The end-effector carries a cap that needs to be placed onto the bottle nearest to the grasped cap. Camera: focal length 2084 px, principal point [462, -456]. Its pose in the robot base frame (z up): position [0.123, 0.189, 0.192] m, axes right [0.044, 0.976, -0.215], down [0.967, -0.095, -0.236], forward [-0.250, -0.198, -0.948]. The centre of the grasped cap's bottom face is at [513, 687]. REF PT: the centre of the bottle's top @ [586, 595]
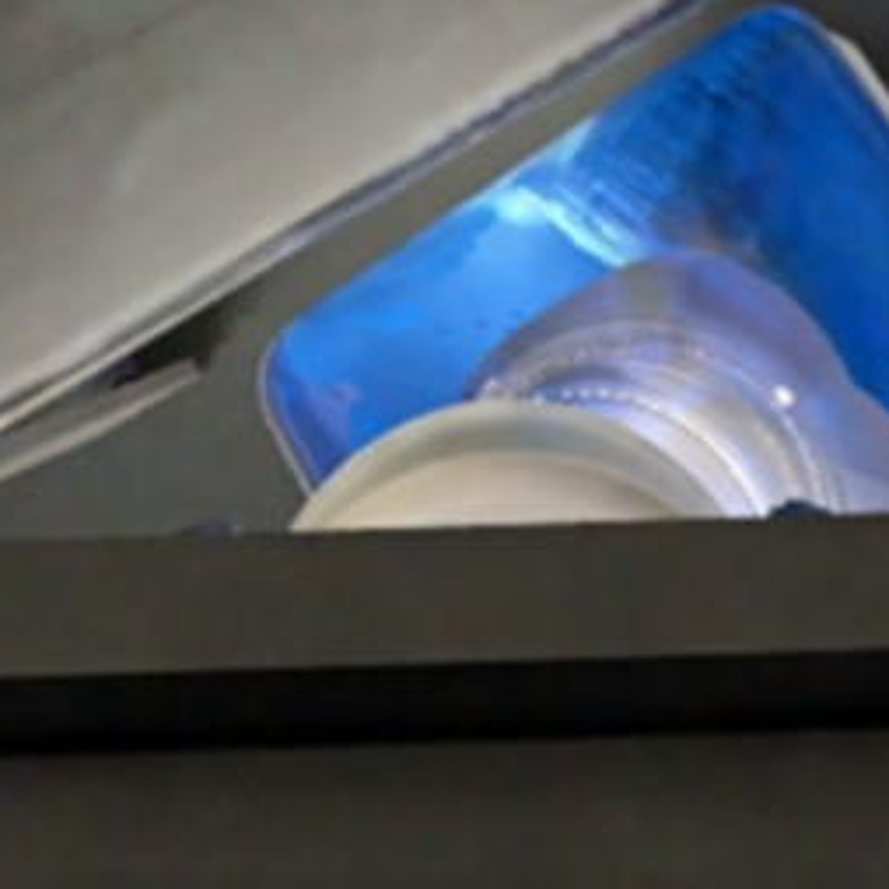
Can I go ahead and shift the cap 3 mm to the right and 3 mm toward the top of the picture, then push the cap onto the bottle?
Not yet. Tilt the cap's tail end 12 deg to the left, pivoting on its leading end. Then make that move, and push it straight on.
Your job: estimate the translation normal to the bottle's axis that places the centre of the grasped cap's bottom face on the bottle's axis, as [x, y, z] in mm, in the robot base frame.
[-2.9, 3.2, 0.0]
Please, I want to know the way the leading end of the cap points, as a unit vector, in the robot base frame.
[0.02, -0.20, -0.98]
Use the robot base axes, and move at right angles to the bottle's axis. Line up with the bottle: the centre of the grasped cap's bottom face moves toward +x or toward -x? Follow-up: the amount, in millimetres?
-x, 3 mm
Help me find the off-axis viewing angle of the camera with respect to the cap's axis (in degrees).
13 deg
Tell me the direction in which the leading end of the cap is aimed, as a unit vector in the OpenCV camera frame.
[0.01, 0.27, 0.96]
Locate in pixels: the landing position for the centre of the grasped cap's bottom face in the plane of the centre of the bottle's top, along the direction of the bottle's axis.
[550, 632]
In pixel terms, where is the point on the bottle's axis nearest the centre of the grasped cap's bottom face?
[553, 646]
